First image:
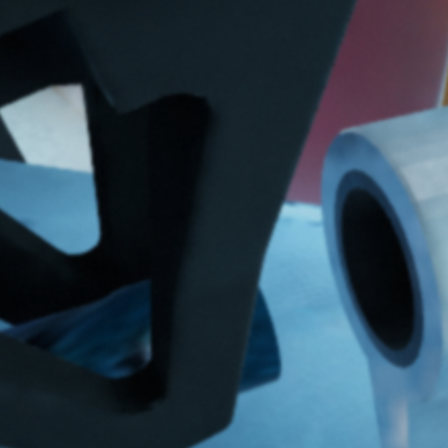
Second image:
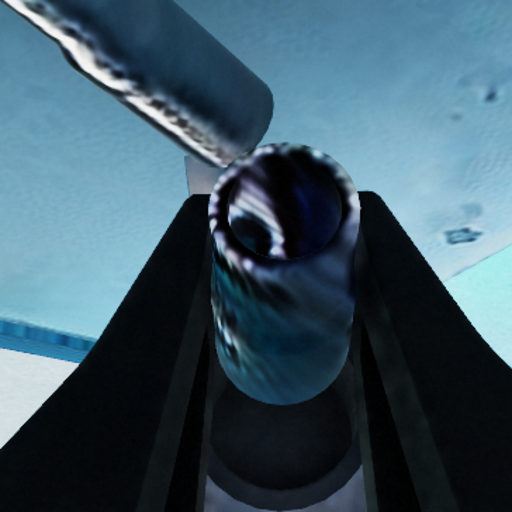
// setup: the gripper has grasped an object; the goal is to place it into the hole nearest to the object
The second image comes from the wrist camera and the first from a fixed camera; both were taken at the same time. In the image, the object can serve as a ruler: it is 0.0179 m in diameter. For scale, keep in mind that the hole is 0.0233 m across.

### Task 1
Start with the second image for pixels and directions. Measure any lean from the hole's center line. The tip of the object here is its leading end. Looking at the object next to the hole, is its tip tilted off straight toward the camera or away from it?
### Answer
Its tip is tilted off toward the camera.
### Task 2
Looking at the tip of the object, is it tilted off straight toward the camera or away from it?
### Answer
Toward
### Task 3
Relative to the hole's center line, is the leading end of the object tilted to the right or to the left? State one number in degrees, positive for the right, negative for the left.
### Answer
1
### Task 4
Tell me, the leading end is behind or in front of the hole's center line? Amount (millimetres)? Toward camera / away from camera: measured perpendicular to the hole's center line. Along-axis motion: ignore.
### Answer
Behind, 2.3 mm
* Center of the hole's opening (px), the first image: (375, 270)
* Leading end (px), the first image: (256, 317)
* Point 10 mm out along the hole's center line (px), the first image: (309, 289)
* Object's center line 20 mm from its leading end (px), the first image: (110, 364)
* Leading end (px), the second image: (282, 334)
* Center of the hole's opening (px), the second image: (281, 399)
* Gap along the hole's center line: 17.7 mm
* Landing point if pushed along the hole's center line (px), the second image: (280, 382)
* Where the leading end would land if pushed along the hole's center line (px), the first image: (374, 283)
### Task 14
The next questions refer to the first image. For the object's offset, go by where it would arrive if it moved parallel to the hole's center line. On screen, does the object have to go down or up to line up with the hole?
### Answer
Up
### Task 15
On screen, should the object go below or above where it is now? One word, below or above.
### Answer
above
